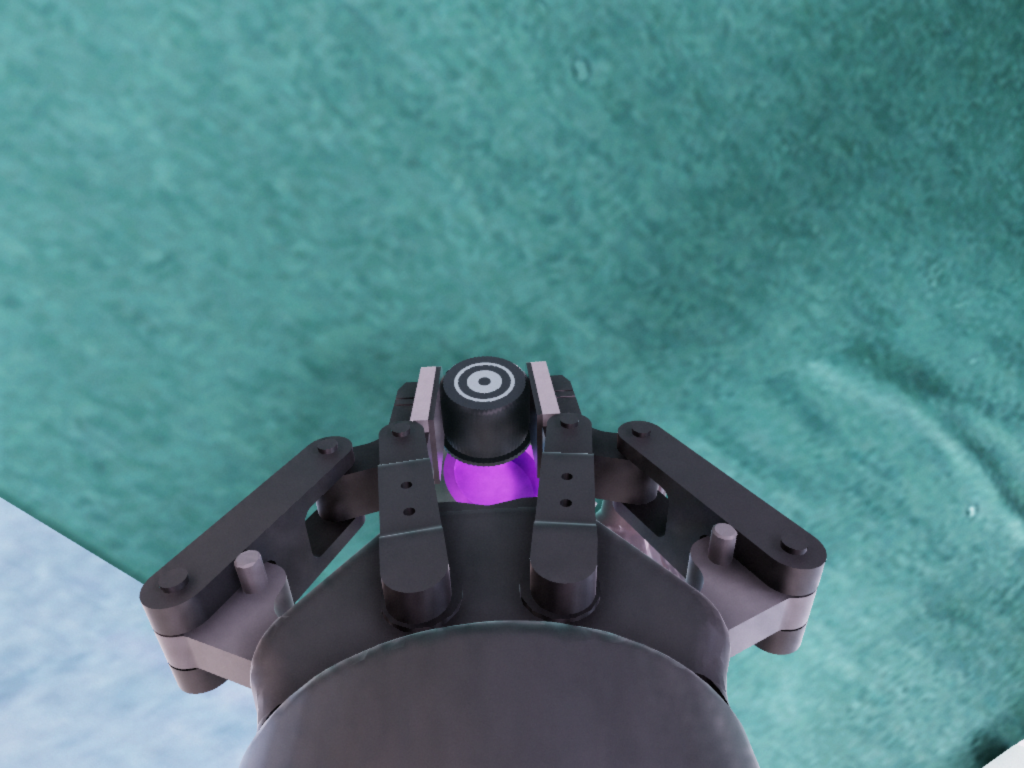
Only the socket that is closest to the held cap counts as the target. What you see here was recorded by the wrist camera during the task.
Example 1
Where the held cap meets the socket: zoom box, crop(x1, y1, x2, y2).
crop(350, 330, 560, 540)
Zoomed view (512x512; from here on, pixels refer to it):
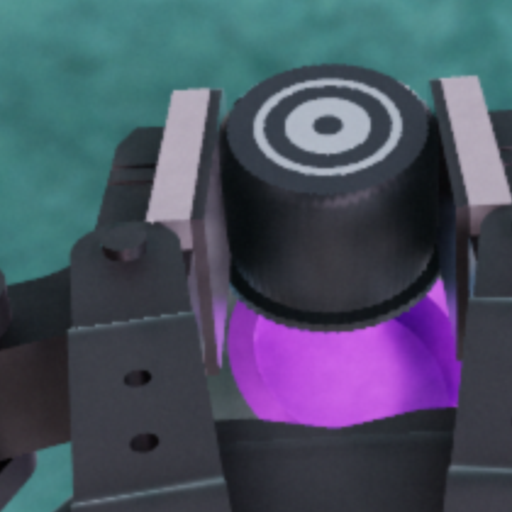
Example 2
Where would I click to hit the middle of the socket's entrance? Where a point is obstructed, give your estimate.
(360, 351)
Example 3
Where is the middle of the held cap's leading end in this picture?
(332, 247)
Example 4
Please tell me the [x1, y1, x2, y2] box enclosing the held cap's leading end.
[218, 170, 446, 333]
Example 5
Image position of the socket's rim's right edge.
(462, 386)
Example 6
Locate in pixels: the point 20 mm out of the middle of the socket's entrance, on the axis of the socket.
(390, 271)
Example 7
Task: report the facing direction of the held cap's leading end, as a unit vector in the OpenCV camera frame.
[0.00, 0.76, 0.65]
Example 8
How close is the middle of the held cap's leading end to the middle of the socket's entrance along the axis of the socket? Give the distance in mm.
24.7 mm
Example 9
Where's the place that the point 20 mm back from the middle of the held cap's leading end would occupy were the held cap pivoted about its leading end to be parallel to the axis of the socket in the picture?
(363, 151)
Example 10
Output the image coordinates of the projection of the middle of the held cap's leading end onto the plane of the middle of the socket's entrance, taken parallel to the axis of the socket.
(300, 348)
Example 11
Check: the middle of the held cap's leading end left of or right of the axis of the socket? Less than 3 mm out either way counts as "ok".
Left
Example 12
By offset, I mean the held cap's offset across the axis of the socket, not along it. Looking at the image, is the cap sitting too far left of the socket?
Yes
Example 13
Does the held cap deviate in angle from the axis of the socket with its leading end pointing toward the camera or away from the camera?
Toward
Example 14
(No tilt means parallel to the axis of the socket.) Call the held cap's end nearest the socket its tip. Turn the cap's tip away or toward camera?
away
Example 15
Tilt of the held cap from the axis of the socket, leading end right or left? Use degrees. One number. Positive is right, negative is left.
14
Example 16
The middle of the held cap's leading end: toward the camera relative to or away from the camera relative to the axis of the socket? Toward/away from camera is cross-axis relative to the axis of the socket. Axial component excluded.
Toward
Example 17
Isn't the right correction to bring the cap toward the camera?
No
